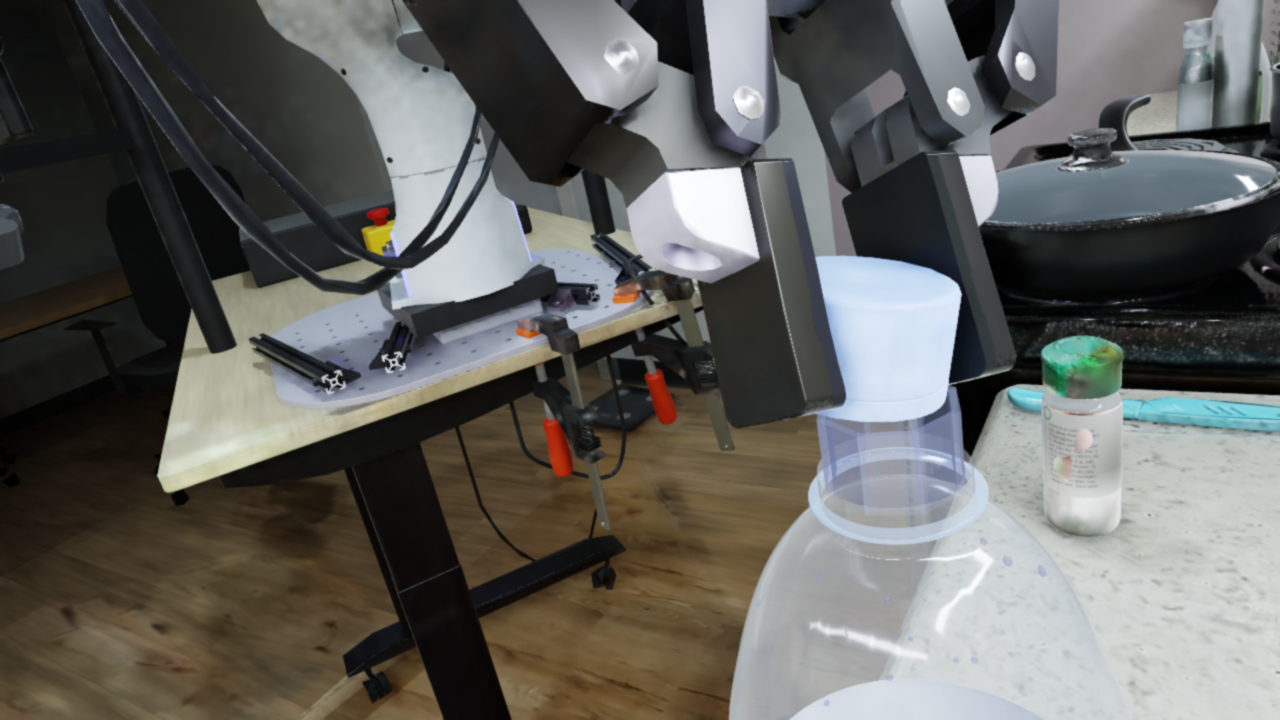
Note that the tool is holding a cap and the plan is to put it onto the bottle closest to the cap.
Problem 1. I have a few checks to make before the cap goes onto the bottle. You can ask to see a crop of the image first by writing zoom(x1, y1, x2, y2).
zoom(680, 220, 1080, 620)
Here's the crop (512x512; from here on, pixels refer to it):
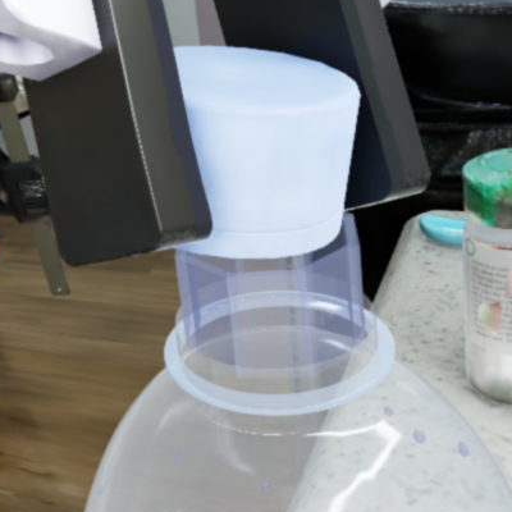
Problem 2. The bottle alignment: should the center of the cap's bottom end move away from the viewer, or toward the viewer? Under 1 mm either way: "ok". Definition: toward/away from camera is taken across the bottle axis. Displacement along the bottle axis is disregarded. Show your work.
Lower end at (218, 209), bottle at (264, 235)
Gap along the axis ≈ 5.7 mm
Pushed straight on, it lands at (223, 248)
Its miss has a component of 10.0 px toward the viewer
Scale that way ≈ 3.34 px/mm
Offset = 10.0 / 3.34 = 3.0 mm
=> Away
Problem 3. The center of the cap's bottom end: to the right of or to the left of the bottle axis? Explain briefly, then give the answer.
Lower end at (218, 209), bottle at (264, 235)
Gap along the axis ≈ 5.7 mm
Pushed straight on, it lands at (223, 248)
Its miss has a component of 42.3 px to the left
Scale that way ≈ 7.79 px/mm
Offset = 42.3 / 7.79 = 5.4 mm
=> Left
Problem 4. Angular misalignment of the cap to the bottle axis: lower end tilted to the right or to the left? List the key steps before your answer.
Lower end at (218, 209)
10 mm back along its center line: (227, 137)
If it were straight, that would be at (210, 138)
The difference has a component of 17.2 px to the right
At about 8.13 px/mm, that's 17.2 / 8.13 = 2.1 mm
Its back end leans asin(2.1 / 10) = 12° that way, so its lower end points to the left
=> Left
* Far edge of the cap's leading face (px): (215, 170)
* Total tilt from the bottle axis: 12°
